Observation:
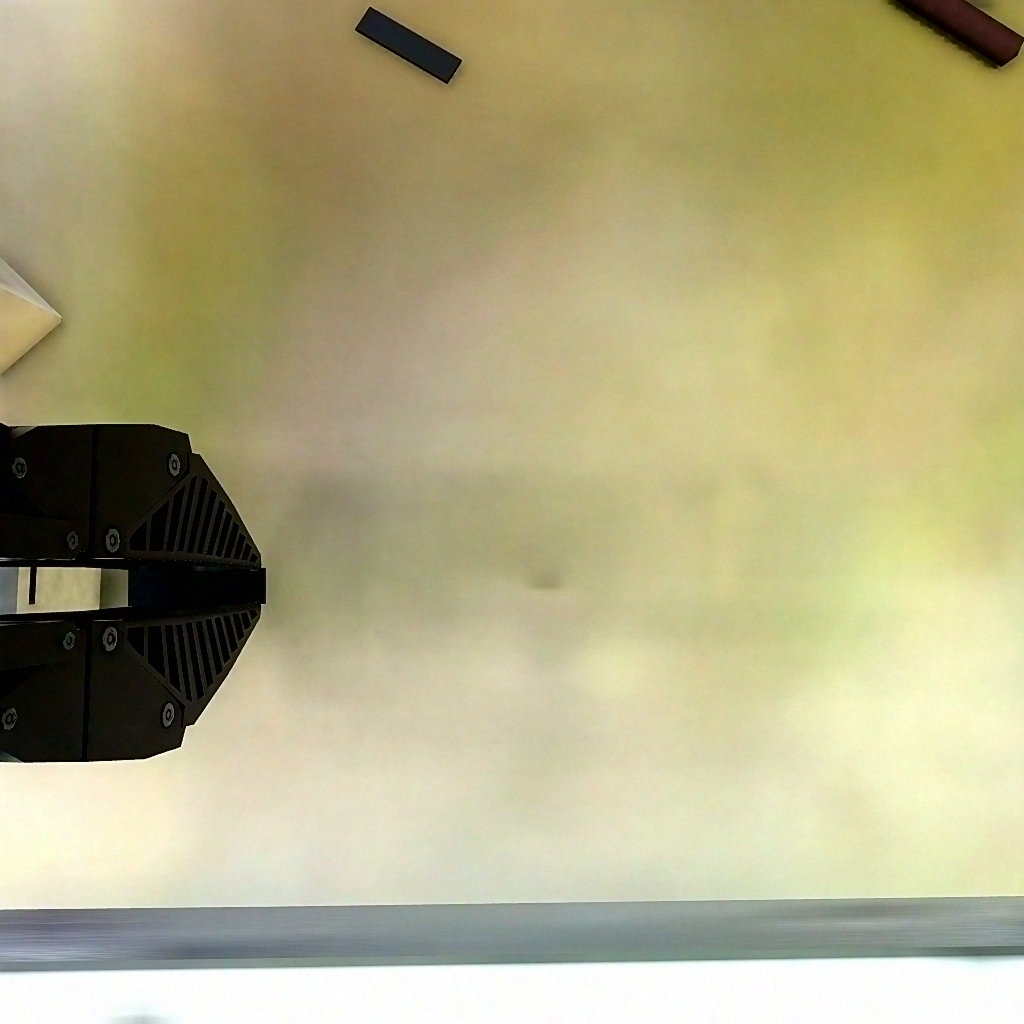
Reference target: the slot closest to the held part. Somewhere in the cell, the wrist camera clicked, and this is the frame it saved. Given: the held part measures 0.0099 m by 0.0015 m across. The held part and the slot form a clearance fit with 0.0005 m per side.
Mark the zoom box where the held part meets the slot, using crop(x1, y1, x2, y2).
crop(0, 470, 350, 820)
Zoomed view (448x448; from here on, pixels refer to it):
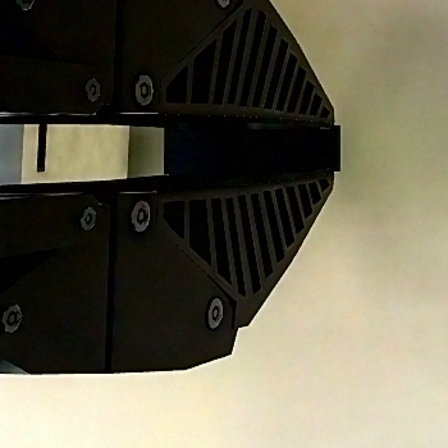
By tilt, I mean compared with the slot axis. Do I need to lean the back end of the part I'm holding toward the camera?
No.
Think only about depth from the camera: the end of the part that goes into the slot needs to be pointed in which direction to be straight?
Toward the camera
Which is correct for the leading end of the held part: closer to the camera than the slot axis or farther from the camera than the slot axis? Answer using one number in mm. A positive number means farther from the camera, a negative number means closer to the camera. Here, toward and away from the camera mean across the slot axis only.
-4
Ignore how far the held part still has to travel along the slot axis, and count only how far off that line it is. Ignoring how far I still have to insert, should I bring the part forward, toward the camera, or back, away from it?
I should bring it back.
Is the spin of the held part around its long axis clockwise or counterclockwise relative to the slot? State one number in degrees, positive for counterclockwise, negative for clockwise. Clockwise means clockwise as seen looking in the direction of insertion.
1
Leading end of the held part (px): [165, 151]
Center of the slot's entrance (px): [42, 142]
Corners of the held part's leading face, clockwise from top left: [163, 128], [167, 128], [167, 173], [163, 174]
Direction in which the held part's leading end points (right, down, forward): [-1.00, 0.02, 0.03]
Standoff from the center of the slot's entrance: 28 mm
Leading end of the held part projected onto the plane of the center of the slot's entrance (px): [30, 151]
